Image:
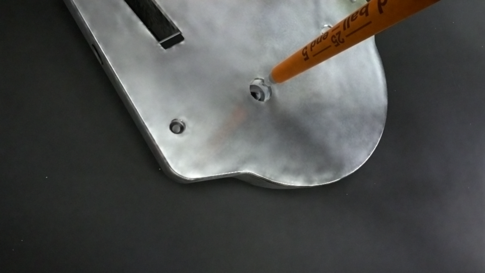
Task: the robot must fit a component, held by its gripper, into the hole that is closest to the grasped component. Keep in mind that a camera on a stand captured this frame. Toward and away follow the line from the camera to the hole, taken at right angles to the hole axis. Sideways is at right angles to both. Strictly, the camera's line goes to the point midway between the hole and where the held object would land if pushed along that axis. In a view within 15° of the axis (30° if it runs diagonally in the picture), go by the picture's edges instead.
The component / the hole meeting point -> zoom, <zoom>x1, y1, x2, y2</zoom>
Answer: <zoom>220, 40, 320, 140</zoom>
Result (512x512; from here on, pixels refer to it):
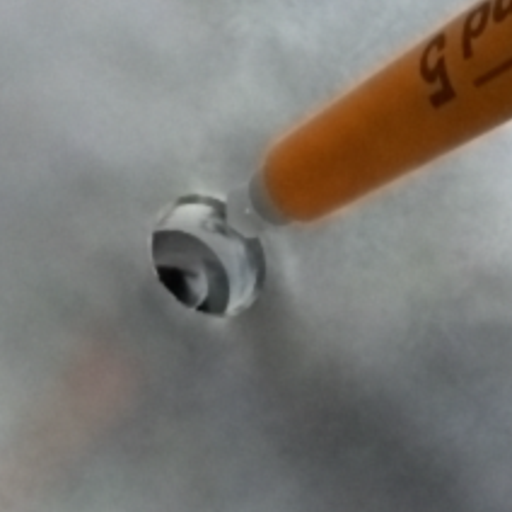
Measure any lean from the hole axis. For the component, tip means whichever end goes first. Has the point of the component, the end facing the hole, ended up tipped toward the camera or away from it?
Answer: Away from it
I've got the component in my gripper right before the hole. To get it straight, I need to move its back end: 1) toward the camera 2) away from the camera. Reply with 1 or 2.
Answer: 2
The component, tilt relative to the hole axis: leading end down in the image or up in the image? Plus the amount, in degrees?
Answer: Up, 6.2°
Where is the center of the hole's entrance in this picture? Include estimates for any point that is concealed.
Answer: (208,255)
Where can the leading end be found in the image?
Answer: (243,214)
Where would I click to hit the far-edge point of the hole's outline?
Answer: (242,223)
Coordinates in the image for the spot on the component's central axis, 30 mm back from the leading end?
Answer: (430,101)
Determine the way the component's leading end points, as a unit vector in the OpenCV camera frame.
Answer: [-0.34, 0.05, 0.94]
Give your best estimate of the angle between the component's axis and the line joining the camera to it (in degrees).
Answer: 30.3°
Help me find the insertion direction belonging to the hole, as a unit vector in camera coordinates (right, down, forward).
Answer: [-0.39, 0.24, 0.89]
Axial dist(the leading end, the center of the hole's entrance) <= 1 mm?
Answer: No
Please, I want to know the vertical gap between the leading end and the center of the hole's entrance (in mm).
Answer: 7.8 mm
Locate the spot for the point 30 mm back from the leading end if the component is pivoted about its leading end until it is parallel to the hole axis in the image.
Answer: (443,27)
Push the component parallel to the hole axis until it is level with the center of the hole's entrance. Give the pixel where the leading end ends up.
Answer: (206,248)
